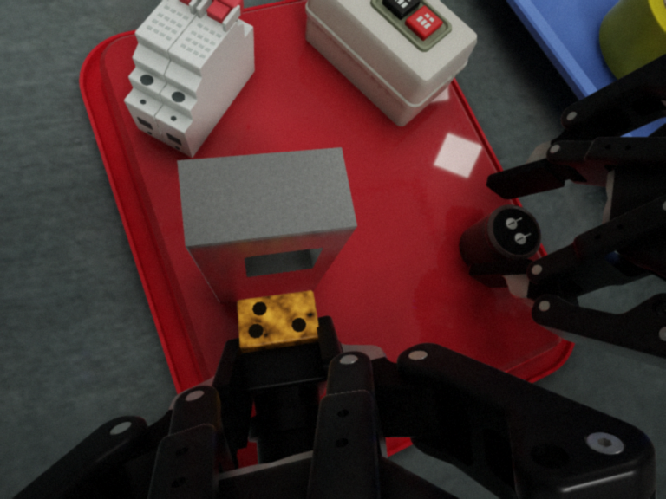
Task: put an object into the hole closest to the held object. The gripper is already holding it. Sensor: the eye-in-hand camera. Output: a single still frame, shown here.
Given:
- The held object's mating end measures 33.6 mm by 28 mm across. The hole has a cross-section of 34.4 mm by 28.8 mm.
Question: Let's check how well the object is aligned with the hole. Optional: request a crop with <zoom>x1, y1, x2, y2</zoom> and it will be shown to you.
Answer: <zoom>60, 160, 380, 480</zoom>
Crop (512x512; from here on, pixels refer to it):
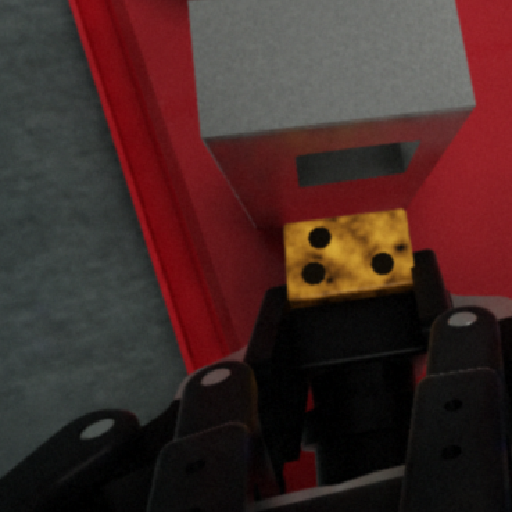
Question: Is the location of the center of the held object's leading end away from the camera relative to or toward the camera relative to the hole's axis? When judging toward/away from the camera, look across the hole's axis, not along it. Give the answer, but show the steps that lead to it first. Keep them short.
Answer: Leading end at (348, 240), hole at (355, 165)
Gap along the axis ≈ 17.5 mm
Pushed straight in, it lands at (338, 172)
Its miss has a component of 4.4 px away from the camera
Scale that way ≈ 0.89 px/mm
Offset = 4.4 / 0.89 = 4.9 mm
Answer: Away
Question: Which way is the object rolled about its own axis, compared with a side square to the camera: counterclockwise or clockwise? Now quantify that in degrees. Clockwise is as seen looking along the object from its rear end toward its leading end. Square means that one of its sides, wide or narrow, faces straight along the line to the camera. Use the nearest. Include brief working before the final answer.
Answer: Across its leading end, its midline runs from (291, 248) to (403, 232)
Square to the camera, that would run from (291, 247) to (403, 232)
So it's rolled about 0°
Answer: 0 degrees
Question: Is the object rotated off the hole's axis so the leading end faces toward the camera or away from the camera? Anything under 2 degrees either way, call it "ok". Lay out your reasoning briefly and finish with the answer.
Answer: If it were straight, the object would be seen about 83° from end-on
It's seen about 69° from end-on
Its rear end leans 83 - 69 = 14° toward the camera, so its leading end points away from the camera
Answer: Away
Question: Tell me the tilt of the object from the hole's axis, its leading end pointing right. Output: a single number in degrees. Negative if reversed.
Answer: 1
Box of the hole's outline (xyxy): [294, 139, 421, 187]
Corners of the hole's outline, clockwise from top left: (294, 155), (421, 139), (404, 173), (299, 187)
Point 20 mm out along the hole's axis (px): (367, 245)
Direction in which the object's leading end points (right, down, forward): [-0.17, -0.87, 0.47]
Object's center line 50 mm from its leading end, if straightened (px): (378, 454)
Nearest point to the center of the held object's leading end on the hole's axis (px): (366, 234)
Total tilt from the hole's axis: 14 degrees
